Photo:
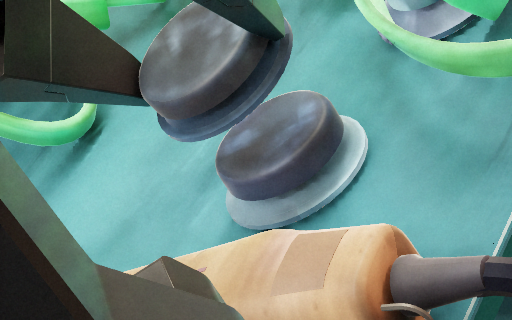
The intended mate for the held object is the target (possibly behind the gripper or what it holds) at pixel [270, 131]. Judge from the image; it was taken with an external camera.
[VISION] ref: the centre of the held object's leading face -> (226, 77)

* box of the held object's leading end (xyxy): [161, 13, 294, 143]
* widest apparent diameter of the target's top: 129 px
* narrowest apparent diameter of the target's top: 63 px
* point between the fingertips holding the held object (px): (213, 66)
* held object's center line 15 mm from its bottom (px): (200, 49)
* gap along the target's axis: 29.1 mm
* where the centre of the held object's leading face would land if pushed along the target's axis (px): (268, 139)

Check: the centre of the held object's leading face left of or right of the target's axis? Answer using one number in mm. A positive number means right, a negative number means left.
-2.0

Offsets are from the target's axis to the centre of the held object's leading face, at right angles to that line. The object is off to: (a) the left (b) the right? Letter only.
a

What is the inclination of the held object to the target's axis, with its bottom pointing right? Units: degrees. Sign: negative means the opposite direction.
8.9

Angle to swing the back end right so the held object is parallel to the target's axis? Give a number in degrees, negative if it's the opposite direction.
8.9

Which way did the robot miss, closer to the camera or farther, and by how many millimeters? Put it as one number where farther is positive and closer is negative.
-4.0 mm

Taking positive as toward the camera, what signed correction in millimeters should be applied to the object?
-4.0 mm

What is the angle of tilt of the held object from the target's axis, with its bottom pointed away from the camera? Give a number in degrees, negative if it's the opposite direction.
4.3

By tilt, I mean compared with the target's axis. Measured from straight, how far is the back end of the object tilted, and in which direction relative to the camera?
4.3°, toward the camera
